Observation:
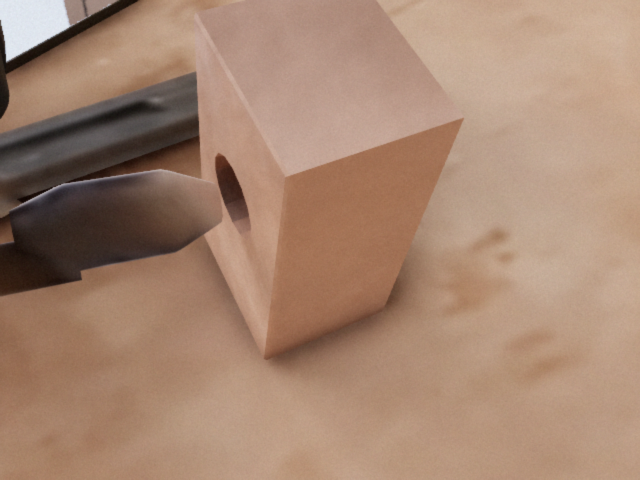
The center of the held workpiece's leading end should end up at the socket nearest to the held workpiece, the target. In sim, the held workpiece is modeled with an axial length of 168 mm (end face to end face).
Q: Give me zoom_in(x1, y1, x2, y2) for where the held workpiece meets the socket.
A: zoom_in(0, 60, 330, 390)
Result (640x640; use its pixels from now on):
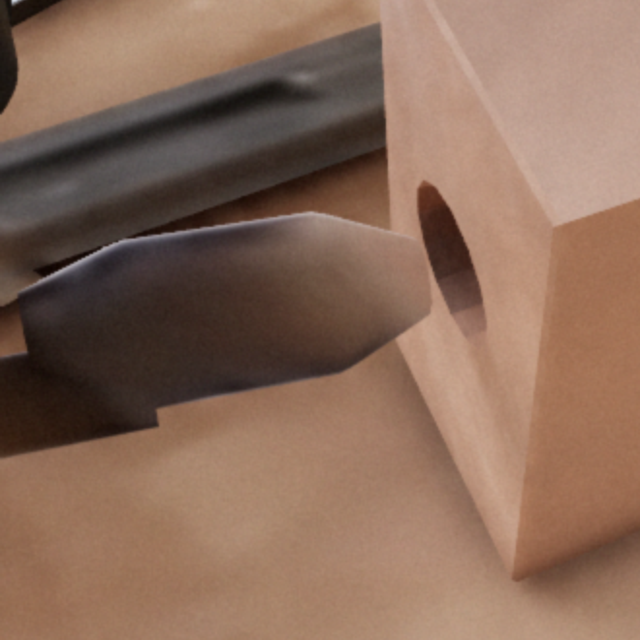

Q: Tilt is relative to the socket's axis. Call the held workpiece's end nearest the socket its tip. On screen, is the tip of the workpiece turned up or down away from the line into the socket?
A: down

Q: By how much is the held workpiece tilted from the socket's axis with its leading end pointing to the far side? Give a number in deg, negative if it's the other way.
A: 1

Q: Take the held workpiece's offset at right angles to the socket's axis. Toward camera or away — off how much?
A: 1.7 mm away from the camera.

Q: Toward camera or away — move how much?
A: 1.7 mm toward the camera.

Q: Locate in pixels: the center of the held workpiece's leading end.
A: (420, 276)

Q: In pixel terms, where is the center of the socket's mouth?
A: (450, 265)

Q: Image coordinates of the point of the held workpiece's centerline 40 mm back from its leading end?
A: (41, 346)

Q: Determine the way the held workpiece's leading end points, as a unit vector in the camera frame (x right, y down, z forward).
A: [0.92, -0.20, 0.35]

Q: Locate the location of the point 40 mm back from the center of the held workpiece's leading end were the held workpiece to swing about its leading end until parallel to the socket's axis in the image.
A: (57, 398)

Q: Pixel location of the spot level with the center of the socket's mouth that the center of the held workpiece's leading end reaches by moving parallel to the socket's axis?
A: (448, 267)

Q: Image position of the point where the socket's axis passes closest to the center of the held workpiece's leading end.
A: (423, 274)
